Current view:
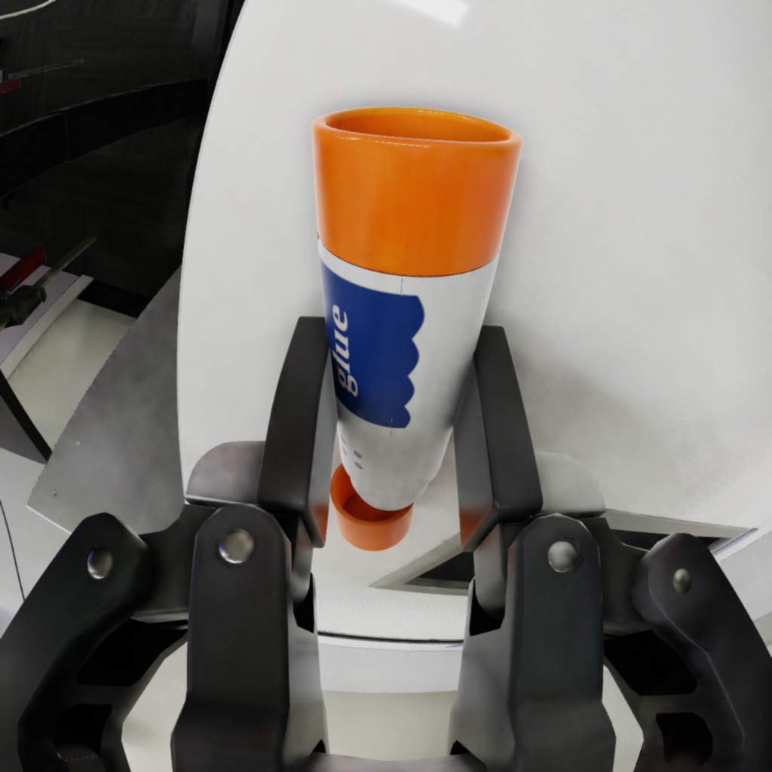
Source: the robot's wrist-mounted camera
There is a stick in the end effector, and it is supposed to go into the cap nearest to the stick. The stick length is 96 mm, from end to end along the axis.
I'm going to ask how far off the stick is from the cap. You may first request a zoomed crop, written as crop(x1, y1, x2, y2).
crop(270, 220, 620, 570)
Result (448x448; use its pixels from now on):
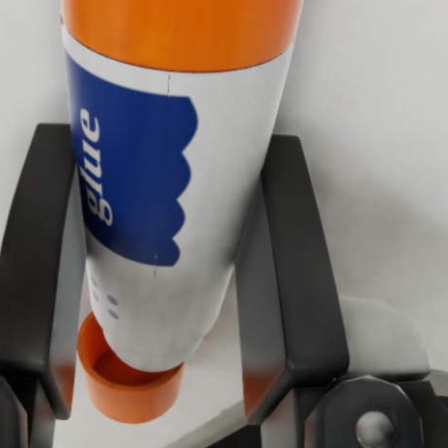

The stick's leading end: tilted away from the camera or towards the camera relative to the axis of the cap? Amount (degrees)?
4 degrees away

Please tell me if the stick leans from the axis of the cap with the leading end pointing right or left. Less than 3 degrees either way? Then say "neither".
neither

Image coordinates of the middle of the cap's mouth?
[132, 340]

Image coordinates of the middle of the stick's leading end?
[152, 331]

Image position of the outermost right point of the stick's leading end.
[197, 331]

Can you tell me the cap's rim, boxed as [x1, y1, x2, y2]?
[82, 299, 182, 386]

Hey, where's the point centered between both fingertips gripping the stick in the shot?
[165, 177]

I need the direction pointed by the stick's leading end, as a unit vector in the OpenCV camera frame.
[-0.03, 0.65, 0.76]

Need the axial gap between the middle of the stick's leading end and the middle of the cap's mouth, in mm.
4.6

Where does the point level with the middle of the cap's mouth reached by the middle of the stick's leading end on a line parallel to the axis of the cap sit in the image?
[152, 340]

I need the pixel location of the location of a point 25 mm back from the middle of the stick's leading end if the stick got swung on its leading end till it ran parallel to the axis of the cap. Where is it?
[156, 266]

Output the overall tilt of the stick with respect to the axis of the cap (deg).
4
